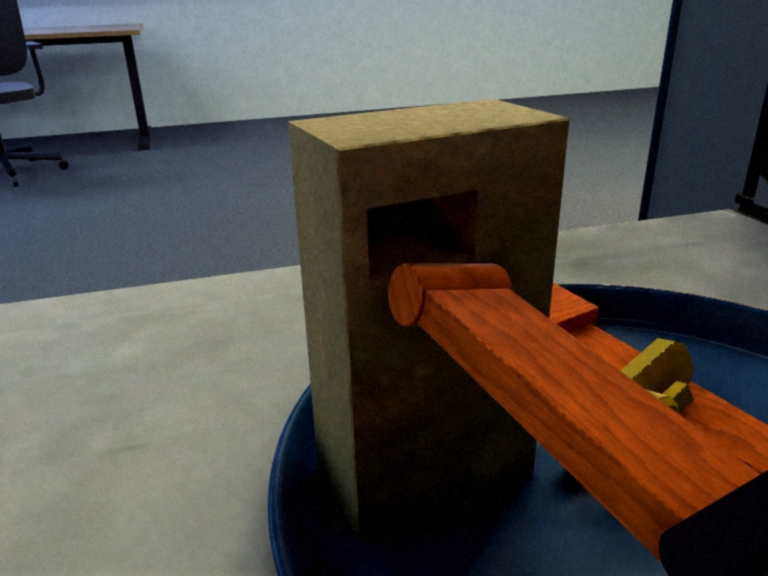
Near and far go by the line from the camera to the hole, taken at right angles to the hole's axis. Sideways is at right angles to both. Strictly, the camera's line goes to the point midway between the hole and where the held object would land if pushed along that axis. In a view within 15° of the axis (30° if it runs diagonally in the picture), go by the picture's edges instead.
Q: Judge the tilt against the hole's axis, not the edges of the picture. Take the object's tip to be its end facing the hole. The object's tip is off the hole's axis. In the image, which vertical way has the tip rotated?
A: Up

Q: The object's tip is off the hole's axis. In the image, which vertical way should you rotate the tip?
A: Down

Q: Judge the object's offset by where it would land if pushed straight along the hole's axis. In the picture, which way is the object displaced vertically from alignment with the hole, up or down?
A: Down

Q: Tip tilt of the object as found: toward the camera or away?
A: As found, the tip is tilted 5° toward the camera.

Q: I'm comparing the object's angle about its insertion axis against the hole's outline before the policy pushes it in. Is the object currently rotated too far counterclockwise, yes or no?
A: No.
